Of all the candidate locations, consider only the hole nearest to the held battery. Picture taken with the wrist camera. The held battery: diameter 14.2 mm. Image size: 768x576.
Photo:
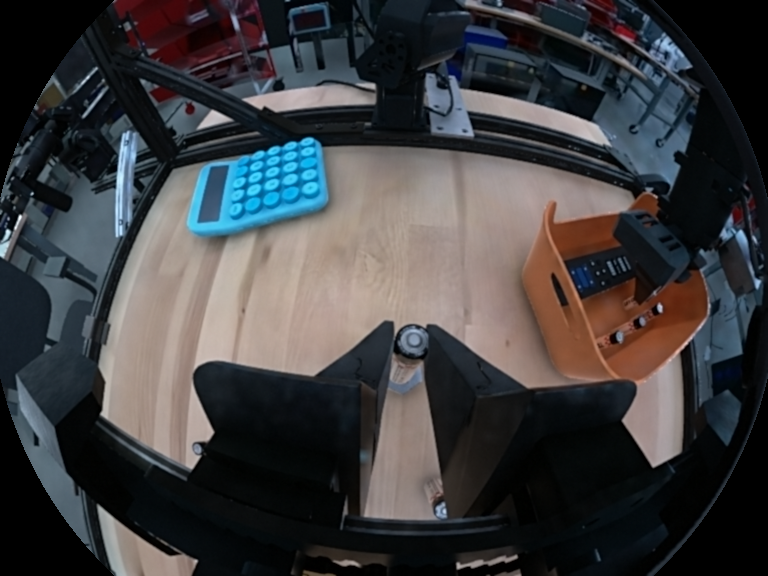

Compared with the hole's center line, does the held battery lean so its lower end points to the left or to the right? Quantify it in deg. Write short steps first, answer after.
Lower end at x=399, y=371
50 mm back along its center line: x=414, y=339
If it were straight, that would be at x=404, y=359
The difference has a component of 10.4 px to the right
At about 2.74 px/mm, that's 10.4 / 2.74 = 3.8 mm
Its upper end leans asin(3.8 / 50) = 4° that way, so its lower end points to the left
=> 4 degrees left
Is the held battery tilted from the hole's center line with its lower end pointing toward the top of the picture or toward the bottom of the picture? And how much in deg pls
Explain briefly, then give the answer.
Lower end at x=399, y=371
50 mm back along its center line: x=414, y=339
If it were straight, that would be at x=404, y=359
The difference has a component of 20.0 px toward the top of the picture
At about 2.69 px/mm, that's 20.0 / 2.69 = 7.4 mm
Its upper end leans asin(7.4 / 50) = 9° that way, so its lower end points toward the bottom of the picture
=> 9 degrees down
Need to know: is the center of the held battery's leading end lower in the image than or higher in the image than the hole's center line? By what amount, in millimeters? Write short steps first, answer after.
Lower end at x=399, y=371, hole at x=400, y=371
Gap along the axis ≈ 24.8 mm
Pushed straight in, it lands at x=398, y=374
Its miss has a component of 3.8 px toward the bottom of the picture
Scale that way ≈ 1.56 px/mm
Offset = 3.8 / 1.56 = 2.4 mm
=> 2.4 mm lower
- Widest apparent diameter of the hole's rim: 27 px
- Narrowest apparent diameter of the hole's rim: 26 px
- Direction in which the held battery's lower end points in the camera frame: [-0.05, 0.52, 0.85]
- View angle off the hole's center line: 6 degrees
